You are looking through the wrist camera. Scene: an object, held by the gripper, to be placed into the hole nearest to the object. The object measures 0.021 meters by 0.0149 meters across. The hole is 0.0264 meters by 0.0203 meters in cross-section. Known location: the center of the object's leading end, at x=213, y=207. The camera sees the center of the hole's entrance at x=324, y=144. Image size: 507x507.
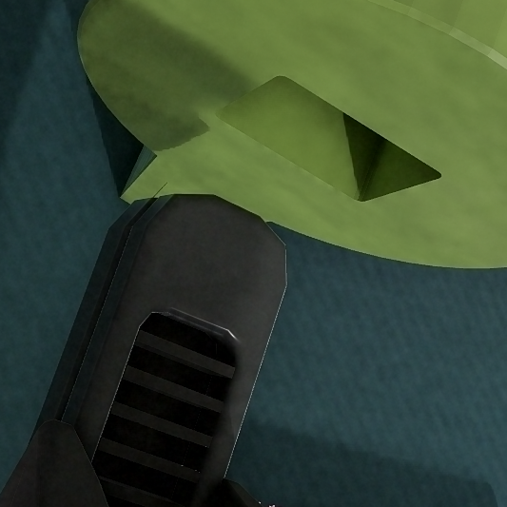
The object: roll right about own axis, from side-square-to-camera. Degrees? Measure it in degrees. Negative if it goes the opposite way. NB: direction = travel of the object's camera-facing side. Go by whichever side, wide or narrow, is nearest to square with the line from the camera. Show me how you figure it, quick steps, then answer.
Across its leading end, its midline runs from x=167, y=186 to x=256, y=228
Square to the camera, that would run from x=162, y=190 to x=263, y=225
So it's rolled about 24° right
Answer: 24
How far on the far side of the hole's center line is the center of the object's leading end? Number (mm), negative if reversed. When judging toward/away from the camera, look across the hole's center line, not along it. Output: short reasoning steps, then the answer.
Leading end at x=213, y=207, hole at x=324, y=144
Gap along the axis ≈ 13.8 mm
Pushed straight in, it lands at x=250, y=120
Its miss has a component of 6.1 px to the far side
Scale that way ≈ 3.12 px/mm
Offset = 6.1 / 3.12 = 2.0 mm
Answer: 2.0
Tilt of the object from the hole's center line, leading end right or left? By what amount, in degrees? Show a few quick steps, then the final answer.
Leading end at x=213, y=207
30 mm back along its center line: x=137, y=426
If it were straight, that would be at x=123, y=418
The difference has a component of 14.5 px right
At about 8.01 px/mm, that's 14.5 / 8.01 = 1.8 mm
Its back end leans asin(1.8 / 30) = 3° that way, so its leading end points left
Answer: left, 3 degrees
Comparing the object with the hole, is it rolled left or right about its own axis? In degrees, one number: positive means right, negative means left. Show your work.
Across its leading end, its midline runs from x=167, y=186 to x=256, y=228
Matched to the hole, that would run from x=166, y=187 to x=258, y=227
So it's rolled about 4° right
Answer: 4
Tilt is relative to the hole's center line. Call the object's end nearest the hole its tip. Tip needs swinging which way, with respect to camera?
Away from the camera.
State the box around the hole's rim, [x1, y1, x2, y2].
[211, 73, 445, 202]
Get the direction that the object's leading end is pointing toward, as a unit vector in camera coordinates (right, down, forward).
[0.33, -0.92, 0.23]
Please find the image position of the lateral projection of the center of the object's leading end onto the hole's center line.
x=289, y=233
